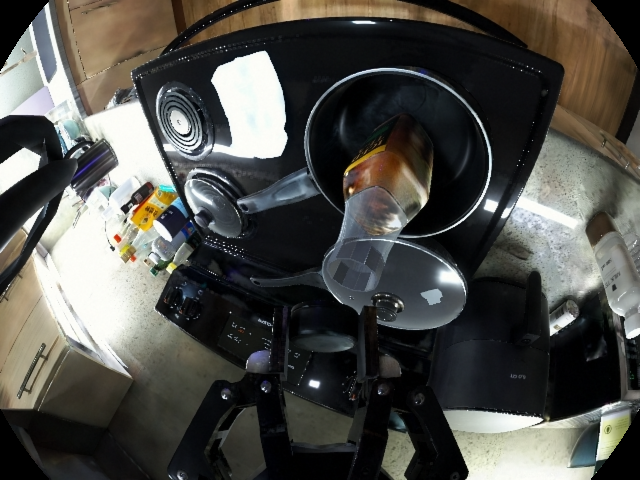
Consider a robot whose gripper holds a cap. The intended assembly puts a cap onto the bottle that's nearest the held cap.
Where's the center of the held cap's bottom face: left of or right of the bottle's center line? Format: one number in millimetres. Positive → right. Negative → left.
-5.6
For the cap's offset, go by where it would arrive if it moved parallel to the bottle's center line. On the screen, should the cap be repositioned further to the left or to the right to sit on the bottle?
It should be repositioned further to the right.
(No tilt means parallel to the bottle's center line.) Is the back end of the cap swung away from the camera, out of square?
No
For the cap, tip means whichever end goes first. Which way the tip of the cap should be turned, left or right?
It should be turned to the right.
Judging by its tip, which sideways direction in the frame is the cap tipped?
Left
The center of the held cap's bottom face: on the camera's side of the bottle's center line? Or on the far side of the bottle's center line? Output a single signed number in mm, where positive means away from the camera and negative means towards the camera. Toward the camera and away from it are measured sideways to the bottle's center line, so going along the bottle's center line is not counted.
6.7
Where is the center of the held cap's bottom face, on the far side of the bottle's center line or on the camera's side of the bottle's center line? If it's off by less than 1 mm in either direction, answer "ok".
far side
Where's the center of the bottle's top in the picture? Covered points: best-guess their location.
(351, 275)
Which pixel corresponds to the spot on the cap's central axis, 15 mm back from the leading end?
(323, 337)
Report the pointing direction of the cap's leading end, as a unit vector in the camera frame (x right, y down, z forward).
[0.05, -0.75, 0.66]
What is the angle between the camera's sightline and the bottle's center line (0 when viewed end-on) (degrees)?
58°
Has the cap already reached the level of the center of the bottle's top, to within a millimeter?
no
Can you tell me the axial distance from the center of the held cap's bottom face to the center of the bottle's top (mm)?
27.3 mm
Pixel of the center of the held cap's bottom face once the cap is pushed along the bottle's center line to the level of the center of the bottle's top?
(341, 277)
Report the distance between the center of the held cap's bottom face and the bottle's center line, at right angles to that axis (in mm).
8.8 mm
